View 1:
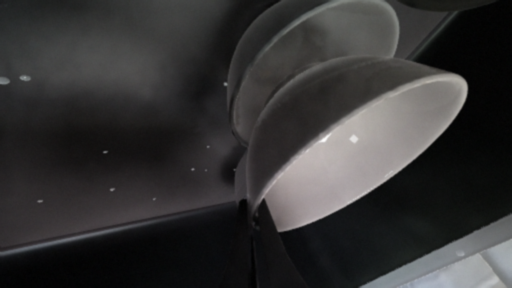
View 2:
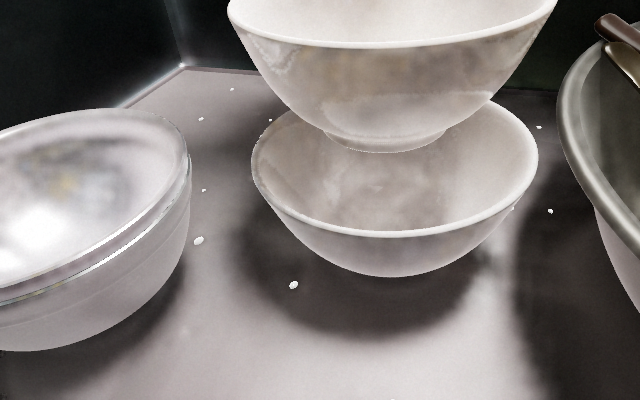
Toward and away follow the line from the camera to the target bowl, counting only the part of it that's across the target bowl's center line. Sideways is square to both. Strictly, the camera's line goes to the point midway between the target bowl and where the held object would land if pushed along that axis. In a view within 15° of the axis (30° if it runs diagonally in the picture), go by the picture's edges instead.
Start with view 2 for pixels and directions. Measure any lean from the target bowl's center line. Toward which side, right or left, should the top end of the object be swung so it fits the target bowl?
left

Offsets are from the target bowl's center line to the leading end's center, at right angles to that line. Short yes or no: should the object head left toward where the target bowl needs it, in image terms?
No

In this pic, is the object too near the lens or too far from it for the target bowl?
Too far

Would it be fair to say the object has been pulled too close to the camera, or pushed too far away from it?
pushed
